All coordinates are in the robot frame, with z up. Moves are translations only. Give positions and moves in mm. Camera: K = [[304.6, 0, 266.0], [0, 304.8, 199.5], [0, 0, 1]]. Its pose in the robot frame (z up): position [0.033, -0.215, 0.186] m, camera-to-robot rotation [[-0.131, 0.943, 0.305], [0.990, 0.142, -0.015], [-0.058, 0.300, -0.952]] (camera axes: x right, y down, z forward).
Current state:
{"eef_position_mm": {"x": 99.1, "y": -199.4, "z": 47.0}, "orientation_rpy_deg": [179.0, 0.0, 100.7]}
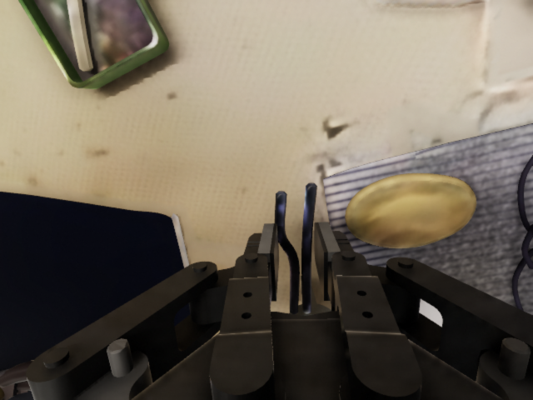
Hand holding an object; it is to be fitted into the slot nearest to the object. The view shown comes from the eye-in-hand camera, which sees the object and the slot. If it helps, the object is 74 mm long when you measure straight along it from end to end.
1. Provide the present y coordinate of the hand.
-199.4 mm

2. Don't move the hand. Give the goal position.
{"x": 99.1, "y": -199.4, "z": 47.0}

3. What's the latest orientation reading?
[179.0, 0.0, 100.7]

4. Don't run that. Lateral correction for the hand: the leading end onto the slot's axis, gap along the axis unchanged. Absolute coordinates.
{"x": 98.0, "y": -193.1, "z": 48.9}
